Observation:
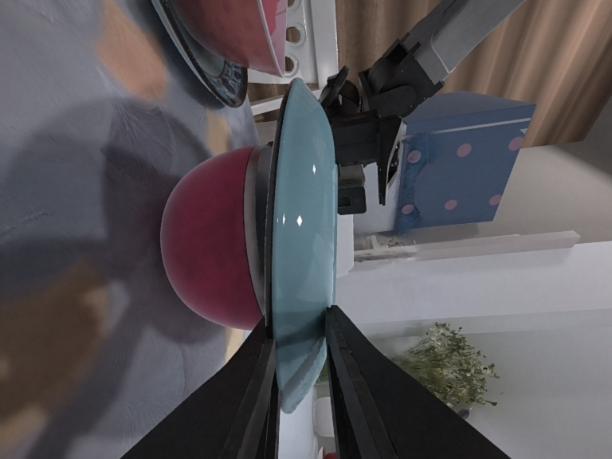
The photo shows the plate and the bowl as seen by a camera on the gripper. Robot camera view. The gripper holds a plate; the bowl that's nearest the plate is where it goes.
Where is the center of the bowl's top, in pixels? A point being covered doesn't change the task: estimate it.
(283, 235)
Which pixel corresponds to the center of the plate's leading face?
(302, 240)
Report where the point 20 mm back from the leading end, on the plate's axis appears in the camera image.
(333, 241)
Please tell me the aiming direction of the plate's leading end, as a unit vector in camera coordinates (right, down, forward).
[-0.99, -0.02, 0.11]
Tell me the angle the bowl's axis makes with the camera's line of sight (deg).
78°
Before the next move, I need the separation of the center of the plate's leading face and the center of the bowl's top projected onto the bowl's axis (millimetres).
14 mm
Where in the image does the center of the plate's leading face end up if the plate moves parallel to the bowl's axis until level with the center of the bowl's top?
(282, 242)
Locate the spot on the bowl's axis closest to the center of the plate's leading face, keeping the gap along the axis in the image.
(303, 233)
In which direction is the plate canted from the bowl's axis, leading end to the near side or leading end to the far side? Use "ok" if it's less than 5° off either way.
ok
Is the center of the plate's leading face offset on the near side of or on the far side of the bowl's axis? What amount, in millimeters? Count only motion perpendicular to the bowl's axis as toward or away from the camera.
Hard to tell from this view: somewhere between 18 mm to the near side and 3 mm to the near side. I'd look again from closer, or from another side.
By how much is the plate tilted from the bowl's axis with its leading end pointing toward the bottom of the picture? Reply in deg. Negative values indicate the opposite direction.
-7
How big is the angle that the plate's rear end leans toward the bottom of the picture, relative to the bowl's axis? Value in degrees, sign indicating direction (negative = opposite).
7
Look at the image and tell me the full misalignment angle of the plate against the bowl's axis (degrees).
7°
